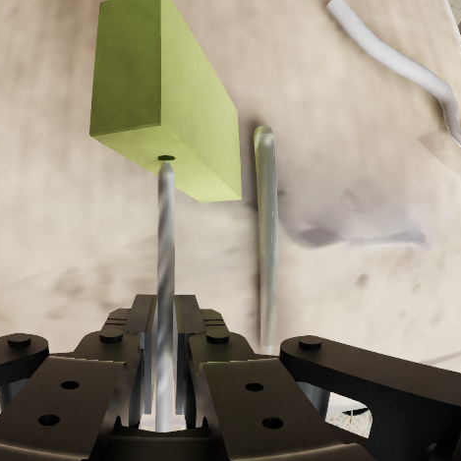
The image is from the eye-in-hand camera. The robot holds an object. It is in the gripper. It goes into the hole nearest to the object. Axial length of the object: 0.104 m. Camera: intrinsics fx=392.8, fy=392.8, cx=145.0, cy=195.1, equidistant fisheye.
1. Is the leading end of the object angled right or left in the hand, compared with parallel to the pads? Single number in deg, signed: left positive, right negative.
0
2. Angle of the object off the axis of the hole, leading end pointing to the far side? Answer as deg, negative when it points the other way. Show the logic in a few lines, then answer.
If it were straight, the object would be seen about 73° from end-on
It's seen about 86° from end-on
Its tail end leans 86 - 73 = 13° to the far side, so its leading end points to the near side
=> -13
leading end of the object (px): [166, 162]
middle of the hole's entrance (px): [165, 158]
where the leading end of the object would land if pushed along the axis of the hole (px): [166, 158]
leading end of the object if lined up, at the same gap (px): [165, 162]
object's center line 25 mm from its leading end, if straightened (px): [165, 246]
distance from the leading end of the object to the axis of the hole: 0.3 mm
